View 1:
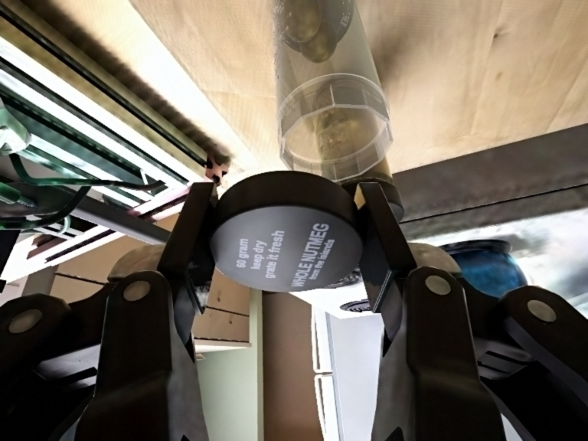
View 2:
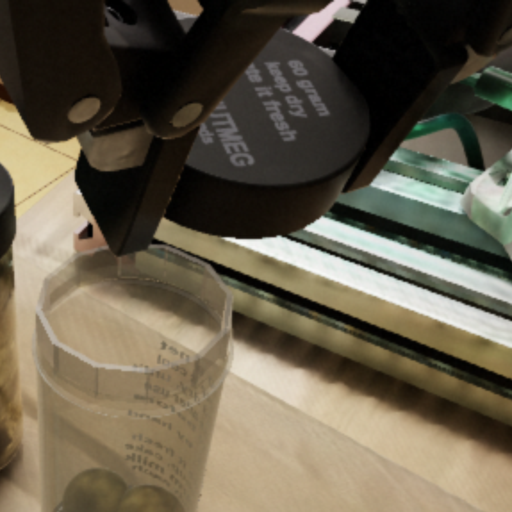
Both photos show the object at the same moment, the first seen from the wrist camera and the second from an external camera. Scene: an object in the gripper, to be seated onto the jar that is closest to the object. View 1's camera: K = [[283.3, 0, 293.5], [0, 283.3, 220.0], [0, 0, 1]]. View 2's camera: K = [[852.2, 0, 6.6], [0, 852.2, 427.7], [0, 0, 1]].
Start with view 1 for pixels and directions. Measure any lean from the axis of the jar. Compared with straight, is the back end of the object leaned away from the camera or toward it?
Toward the camera
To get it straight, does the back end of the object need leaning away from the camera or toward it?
Away from the camera
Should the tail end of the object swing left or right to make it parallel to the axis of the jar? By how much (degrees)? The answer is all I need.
Right, 1 deg
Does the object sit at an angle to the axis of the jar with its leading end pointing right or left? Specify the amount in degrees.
Right, 1 deg
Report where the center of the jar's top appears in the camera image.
[335, 149]
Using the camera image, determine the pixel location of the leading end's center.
[287, 225]
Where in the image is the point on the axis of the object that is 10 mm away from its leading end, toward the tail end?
[287, 249]
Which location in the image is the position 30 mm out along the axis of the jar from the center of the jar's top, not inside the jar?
[347, 216]
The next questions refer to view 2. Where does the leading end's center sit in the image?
[221, 148]
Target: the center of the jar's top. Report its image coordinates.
[133, 302]
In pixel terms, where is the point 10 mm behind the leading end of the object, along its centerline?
[236, 108]
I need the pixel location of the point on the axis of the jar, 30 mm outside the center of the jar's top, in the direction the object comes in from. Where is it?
[141, 187]
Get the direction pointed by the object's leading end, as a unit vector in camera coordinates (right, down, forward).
[-0.08, 0.50, 0.86]
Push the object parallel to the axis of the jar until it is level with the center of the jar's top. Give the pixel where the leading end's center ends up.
[204, 266]
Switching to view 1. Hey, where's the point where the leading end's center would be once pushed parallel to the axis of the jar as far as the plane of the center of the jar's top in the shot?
[283, 157]
